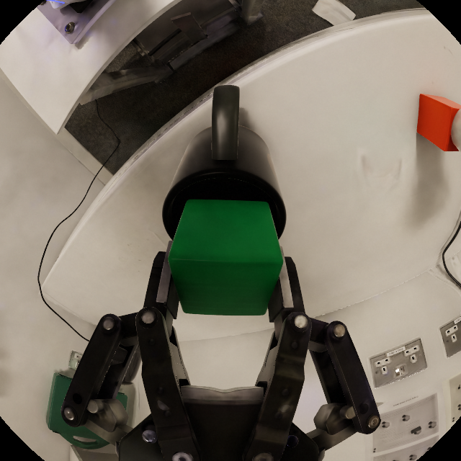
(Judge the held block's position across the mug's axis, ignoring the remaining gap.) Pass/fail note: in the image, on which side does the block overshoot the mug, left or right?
Right
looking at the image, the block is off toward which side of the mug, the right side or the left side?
the right side
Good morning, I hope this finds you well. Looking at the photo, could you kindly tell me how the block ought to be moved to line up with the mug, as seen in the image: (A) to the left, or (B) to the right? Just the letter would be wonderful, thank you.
A
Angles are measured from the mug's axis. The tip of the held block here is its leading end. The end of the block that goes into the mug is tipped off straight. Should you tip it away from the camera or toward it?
toward
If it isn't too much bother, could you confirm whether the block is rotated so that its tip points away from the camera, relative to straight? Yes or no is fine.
Yes
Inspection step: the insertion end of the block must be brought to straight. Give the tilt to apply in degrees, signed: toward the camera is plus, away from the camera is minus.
7°
